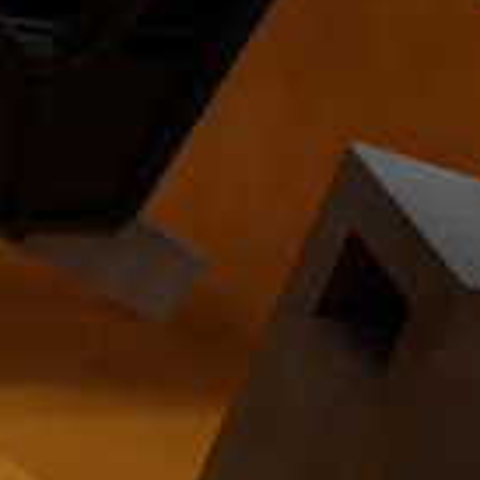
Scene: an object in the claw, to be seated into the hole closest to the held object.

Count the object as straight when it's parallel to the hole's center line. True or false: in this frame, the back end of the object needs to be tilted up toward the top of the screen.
False
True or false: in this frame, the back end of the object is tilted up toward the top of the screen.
True
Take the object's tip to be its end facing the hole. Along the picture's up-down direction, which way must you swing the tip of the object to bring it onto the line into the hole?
Upward
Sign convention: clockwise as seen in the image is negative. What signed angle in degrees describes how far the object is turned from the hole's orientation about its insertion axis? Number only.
15
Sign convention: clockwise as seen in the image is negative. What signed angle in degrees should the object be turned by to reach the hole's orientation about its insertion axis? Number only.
-15
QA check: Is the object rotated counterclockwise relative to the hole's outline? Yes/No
Yes
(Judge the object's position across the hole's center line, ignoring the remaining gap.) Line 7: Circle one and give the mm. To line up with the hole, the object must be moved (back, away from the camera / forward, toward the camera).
Forward, toward the camera, 9 mm
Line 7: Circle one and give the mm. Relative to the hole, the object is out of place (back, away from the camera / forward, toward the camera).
Back, away from the camera, 9 mm
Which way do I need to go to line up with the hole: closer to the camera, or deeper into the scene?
Closer to the camera.
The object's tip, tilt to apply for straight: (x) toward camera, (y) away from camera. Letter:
x
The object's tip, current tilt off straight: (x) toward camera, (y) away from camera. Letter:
y
